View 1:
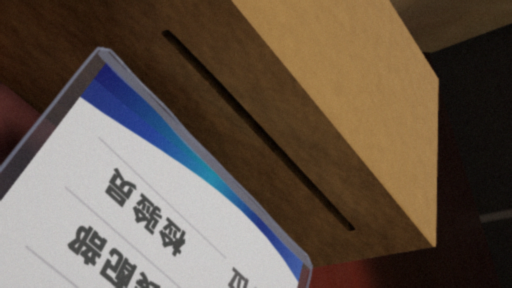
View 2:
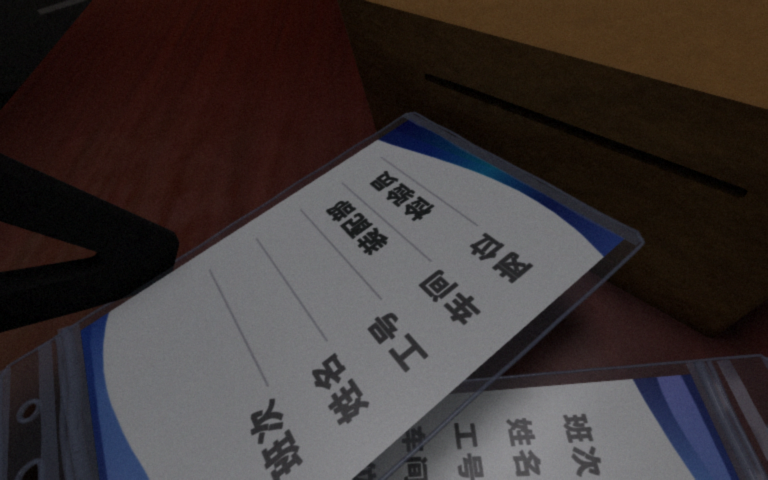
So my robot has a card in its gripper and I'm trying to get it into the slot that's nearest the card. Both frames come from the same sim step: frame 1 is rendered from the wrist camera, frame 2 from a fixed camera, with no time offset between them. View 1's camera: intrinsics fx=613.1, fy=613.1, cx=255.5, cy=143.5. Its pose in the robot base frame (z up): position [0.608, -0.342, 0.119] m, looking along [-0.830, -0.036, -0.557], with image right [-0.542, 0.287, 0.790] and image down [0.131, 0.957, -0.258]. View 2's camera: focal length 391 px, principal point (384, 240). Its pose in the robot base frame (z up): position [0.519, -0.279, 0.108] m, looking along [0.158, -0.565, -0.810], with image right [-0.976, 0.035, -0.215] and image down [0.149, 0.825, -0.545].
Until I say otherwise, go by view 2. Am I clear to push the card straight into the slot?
Not yet. Tilt the card's tail end 9° right, pivoting on its leading end. Turn it 5° clockwise, as seen from its tail end. Move the card 1.7 mm right and 10.3 mm to the near side. Then push it straight in.
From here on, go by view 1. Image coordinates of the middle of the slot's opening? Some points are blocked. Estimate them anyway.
(272, 144)
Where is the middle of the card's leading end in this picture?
(218, 162)
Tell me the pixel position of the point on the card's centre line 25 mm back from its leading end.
(180, 251)
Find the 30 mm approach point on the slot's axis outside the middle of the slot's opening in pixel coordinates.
(243, 262)
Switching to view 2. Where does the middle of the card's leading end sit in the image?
(502, 159)
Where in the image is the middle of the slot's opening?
(549, 121)
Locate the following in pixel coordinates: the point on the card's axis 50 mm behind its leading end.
(328, 285)
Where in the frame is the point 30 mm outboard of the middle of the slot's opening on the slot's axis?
(461, 213)
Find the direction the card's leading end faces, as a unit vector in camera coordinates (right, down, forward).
[0.79, -0.57, 0.24]
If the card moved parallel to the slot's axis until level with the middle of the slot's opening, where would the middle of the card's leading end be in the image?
(521, 140)
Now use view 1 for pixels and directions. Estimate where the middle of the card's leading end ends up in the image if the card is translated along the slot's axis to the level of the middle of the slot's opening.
(226, 137)
